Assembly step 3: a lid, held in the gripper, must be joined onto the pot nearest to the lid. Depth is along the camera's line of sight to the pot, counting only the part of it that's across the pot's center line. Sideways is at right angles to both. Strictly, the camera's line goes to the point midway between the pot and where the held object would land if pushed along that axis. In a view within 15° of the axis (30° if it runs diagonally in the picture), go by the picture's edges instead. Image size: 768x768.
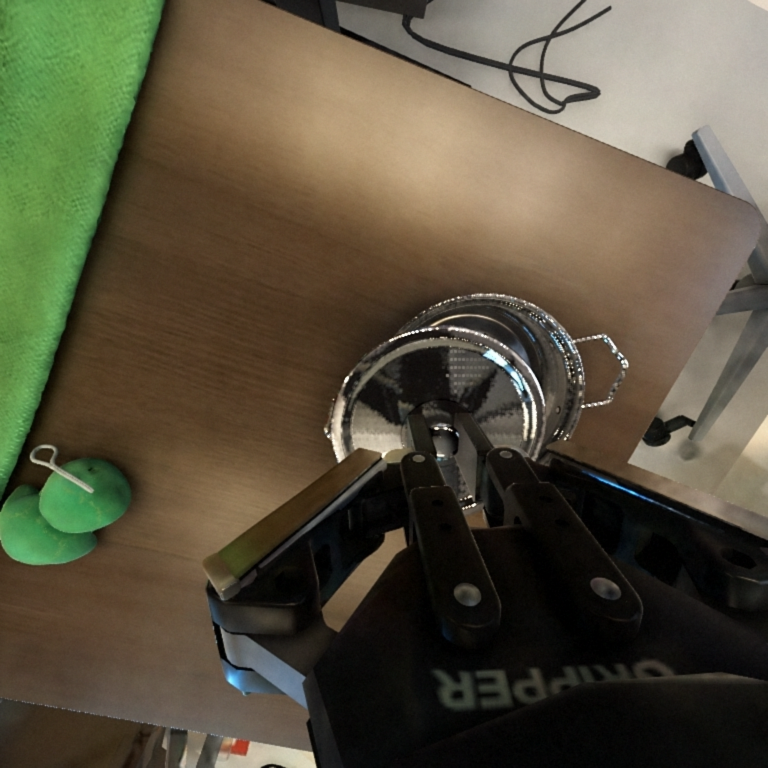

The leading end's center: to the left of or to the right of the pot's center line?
left
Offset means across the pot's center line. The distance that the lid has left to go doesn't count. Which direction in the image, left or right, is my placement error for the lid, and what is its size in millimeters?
Left, 21.7 mm
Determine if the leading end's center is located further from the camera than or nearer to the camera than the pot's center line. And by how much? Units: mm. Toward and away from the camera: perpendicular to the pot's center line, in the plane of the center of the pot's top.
further, 2.1 mm
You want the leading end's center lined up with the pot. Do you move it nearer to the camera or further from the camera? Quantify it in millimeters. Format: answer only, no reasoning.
nearer, 2.1 mm
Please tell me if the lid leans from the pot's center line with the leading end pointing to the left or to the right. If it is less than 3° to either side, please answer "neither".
neither
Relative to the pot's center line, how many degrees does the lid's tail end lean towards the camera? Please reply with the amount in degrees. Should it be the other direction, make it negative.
-1
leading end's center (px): (437, 430)
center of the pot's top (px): (476, 404)
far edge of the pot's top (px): (518, 485)
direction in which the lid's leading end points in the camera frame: [-0.01, -0.33, 0.94]
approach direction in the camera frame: [-0.02, -0.31, 0.95]
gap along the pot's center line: 1.8 mm
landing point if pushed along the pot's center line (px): (436, 429)
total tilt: 2°
